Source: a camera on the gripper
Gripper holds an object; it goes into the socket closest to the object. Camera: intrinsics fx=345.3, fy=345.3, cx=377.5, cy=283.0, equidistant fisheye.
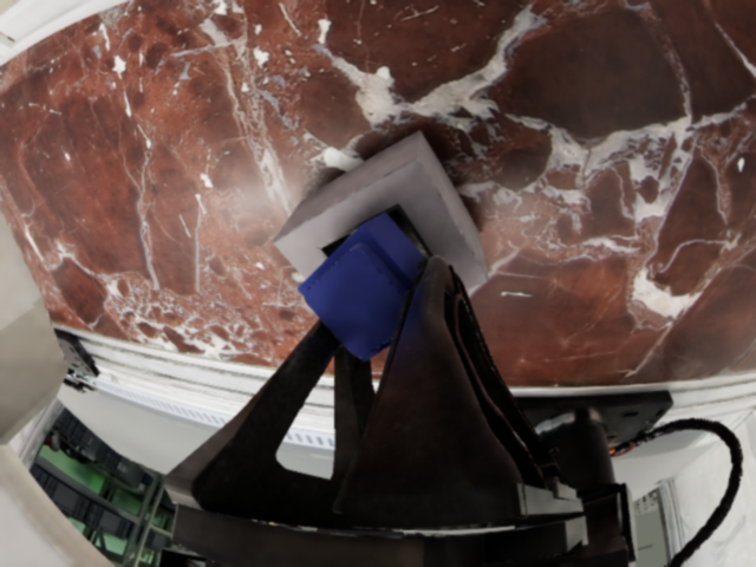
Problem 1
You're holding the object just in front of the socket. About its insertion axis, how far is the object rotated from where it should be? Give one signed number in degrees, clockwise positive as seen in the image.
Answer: -15°
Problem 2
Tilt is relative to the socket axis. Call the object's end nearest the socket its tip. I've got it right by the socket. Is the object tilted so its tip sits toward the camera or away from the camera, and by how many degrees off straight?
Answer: Tip away from the camera, 14°
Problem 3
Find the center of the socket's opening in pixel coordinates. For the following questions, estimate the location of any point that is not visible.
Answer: [382, 263]
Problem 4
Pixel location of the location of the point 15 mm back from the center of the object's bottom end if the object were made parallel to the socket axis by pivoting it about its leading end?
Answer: [378, 307]
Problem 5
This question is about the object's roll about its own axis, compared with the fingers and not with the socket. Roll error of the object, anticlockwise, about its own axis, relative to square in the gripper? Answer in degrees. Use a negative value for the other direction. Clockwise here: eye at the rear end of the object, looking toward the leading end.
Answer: 13
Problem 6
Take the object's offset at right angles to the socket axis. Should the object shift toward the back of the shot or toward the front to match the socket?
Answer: Toward the back
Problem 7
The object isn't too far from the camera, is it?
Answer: No, it isn't.
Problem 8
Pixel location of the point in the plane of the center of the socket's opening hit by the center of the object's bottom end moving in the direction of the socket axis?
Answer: [387, 258]
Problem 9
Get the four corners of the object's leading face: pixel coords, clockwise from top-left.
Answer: [324, 268], [385, 211], [450, 286], [382, 333]
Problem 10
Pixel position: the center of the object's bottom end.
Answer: [383, 277]
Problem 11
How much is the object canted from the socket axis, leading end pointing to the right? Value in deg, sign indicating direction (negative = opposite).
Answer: 15
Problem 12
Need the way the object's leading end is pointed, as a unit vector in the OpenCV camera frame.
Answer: [0.34, -0.37, 0.86]
